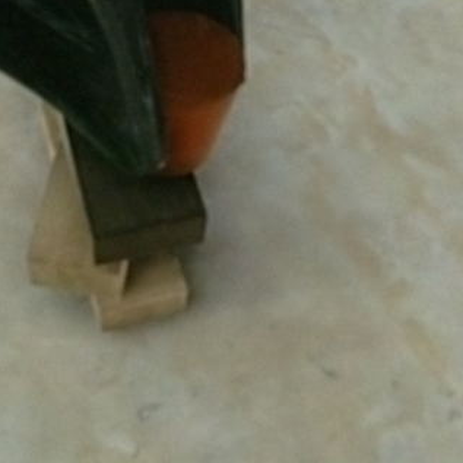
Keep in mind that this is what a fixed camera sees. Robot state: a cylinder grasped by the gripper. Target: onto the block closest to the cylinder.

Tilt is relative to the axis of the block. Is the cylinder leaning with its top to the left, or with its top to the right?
Top to the right
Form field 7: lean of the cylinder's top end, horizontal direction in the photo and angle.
Right, 9°
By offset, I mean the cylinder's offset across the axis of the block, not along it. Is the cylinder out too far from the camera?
No
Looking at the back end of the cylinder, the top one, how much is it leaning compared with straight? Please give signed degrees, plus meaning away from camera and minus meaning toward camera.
+2°
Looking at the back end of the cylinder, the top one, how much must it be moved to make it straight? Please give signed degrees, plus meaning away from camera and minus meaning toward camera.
-2°
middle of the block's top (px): (123,132)
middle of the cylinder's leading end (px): (161,130)
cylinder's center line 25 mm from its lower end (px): (182,65)
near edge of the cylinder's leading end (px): (160,176)
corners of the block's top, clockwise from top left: (48,58), (151,41), (209,215), (91,240)
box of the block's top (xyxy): [48, 41, 209, 240]
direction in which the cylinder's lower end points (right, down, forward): [-0.34, 0.55, 0.76]
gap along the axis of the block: 4.1 mm
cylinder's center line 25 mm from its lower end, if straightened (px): (166,66)
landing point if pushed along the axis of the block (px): (160,139)
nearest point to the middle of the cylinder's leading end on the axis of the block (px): (123,122)
